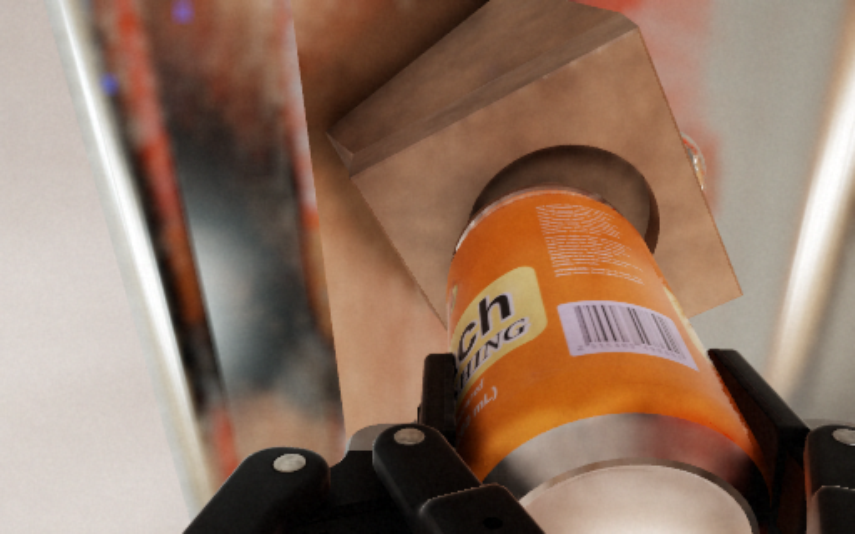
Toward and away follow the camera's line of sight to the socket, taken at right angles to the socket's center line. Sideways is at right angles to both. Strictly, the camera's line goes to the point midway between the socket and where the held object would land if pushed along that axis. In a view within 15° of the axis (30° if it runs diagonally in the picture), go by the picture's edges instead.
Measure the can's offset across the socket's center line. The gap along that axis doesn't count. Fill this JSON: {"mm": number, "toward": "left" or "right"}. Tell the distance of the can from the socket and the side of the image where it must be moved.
{"mm": 8, "toward": "right"}
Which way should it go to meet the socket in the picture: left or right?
Right
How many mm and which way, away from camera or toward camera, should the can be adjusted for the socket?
5 mm toward the camera.
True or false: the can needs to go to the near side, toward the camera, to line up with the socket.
True
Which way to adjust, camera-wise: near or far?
Near.
